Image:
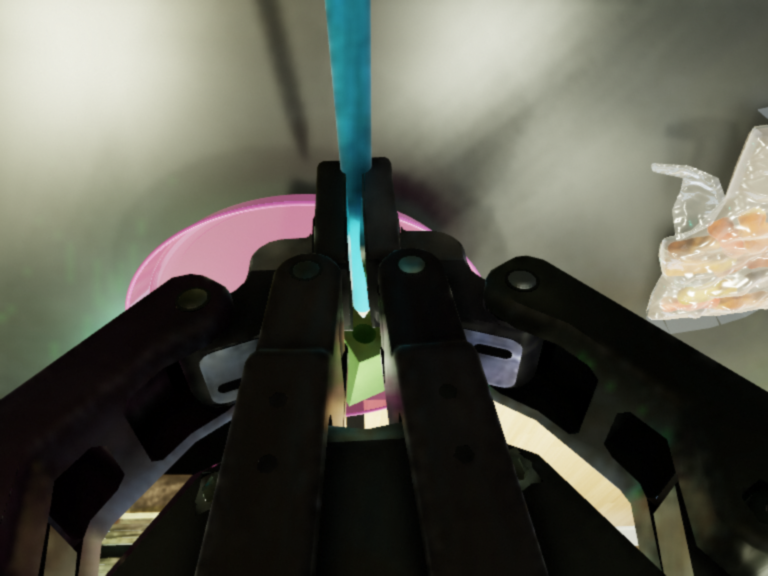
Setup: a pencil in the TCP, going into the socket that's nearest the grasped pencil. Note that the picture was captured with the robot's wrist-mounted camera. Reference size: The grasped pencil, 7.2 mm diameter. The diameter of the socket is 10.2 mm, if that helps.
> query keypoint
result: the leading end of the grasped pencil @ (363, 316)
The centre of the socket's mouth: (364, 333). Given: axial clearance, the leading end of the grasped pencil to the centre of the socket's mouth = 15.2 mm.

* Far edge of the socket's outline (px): (366, 324)
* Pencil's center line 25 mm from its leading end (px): (362, 292)
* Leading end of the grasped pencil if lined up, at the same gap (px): (369, 311)
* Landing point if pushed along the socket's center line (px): (358, 338)
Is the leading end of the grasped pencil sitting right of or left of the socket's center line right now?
Left
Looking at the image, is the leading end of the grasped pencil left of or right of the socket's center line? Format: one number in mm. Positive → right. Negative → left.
-1.9
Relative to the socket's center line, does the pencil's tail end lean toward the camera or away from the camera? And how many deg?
19° toward
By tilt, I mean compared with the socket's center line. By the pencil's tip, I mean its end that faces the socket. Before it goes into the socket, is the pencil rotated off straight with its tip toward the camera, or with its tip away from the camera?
It's rotated with its tip away from the camera.
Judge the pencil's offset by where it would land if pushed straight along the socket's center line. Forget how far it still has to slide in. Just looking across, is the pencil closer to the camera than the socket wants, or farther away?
closer
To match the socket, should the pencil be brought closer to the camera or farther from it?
Farther
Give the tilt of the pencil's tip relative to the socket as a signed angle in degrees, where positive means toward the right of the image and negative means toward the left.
+5°
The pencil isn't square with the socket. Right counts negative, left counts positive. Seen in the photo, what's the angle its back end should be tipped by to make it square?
-5°
